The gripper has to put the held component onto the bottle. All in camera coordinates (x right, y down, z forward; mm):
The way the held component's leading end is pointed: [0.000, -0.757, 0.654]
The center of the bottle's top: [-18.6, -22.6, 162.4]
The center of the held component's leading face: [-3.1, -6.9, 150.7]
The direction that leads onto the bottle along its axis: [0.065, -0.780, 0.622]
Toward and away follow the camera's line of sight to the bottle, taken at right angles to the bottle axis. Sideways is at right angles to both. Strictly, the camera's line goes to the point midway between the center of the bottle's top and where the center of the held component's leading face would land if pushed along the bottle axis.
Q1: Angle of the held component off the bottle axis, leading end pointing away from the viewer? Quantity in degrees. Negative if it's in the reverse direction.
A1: 3
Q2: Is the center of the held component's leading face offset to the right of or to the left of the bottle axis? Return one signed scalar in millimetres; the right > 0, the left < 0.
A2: 16.7
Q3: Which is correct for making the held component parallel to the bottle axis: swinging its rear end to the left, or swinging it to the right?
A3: Left
